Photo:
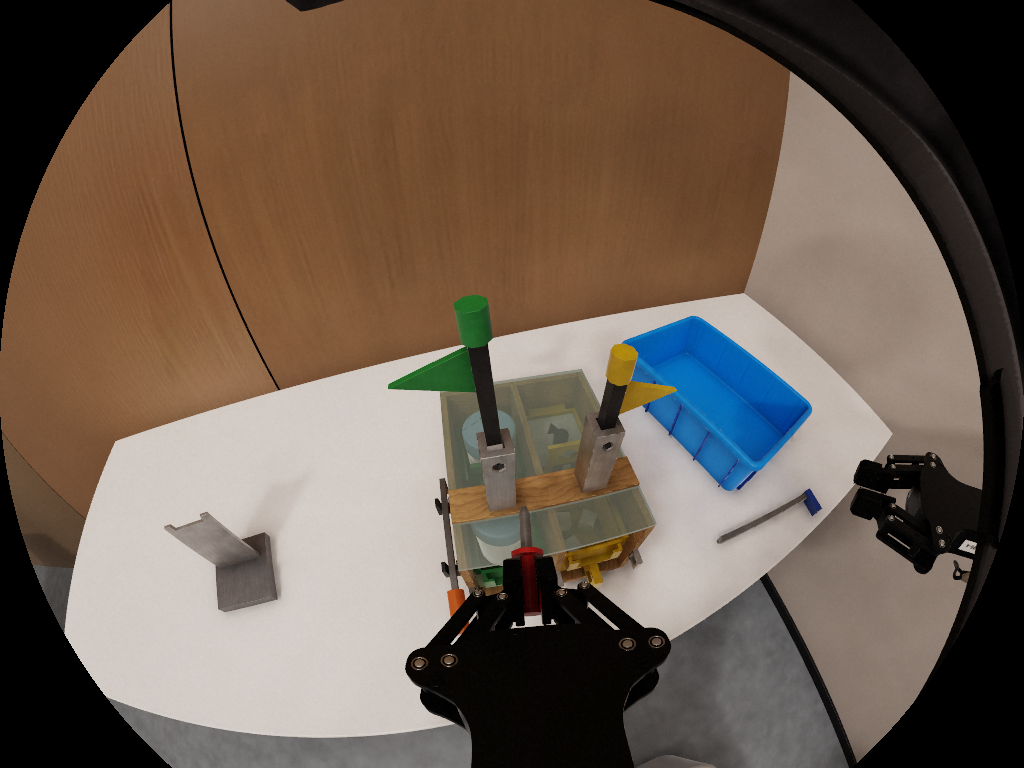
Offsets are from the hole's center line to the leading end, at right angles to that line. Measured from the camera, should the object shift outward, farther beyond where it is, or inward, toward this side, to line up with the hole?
Outward

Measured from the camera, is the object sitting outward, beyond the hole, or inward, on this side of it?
Inward

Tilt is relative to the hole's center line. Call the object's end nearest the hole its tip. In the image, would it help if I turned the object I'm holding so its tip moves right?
No

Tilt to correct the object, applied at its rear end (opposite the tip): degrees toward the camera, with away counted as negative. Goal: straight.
-2°

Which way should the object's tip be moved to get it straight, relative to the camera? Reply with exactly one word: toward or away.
toward

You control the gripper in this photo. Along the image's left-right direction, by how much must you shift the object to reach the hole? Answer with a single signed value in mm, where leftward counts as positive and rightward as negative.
+8.8 mm

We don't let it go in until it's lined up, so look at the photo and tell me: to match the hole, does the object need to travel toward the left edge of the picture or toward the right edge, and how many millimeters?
Toward the left edge, 8.8 mm

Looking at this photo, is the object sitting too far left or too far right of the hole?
It's sitting too far right.
